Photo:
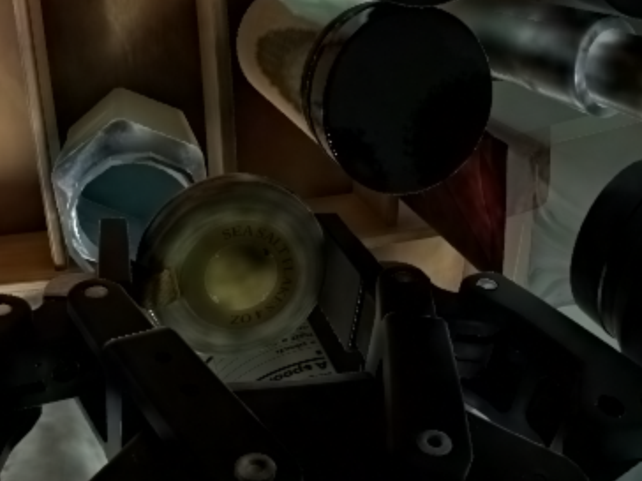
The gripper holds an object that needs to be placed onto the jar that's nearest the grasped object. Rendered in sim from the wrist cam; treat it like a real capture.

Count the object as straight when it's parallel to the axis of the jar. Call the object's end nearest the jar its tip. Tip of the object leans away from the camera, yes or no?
Yes
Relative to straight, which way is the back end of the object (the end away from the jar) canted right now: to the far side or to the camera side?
Camera side
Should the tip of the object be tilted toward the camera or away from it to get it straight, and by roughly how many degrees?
Toward the camera, 3°
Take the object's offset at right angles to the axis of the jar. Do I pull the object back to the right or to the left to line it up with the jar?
left
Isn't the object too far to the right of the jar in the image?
Yes
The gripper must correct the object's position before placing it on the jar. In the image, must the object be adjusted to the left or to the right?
To the left
